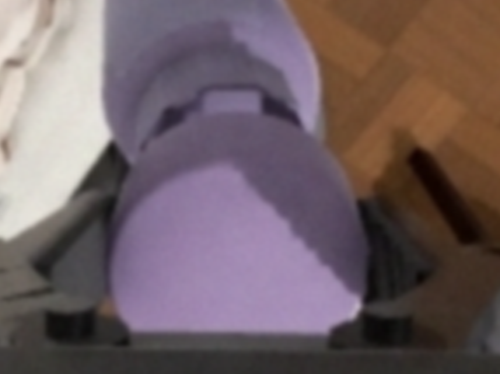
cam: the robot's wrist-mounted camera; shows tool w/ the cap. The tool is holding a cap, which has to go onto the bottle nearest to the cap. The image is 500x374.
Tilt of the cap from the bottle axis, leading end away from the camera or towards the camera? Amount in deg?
8° away
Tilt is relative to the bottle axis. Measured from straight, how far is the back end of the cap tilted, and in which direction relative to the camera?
8°, toward the camera
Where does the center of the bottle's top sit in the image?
(229, 165)
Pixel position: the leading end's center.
(236, 218)
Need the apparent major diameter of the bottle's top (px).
182
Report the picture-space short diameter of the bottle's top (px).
153
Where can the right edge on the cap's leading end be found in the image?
(352, 196)
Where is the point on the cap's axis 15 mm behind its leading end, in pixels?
(236, 251)
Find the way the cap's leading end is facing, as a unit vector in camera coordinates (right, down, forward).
[-0.01, -0.37, 0.93]
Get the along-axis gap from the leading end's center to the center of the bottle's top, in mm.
28.0
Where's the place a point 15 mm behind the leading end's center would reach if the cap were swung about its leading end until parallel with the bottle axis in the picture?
(245, 257)
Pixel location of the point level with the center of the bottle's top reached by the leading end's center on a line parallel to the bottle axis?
(222, 158)
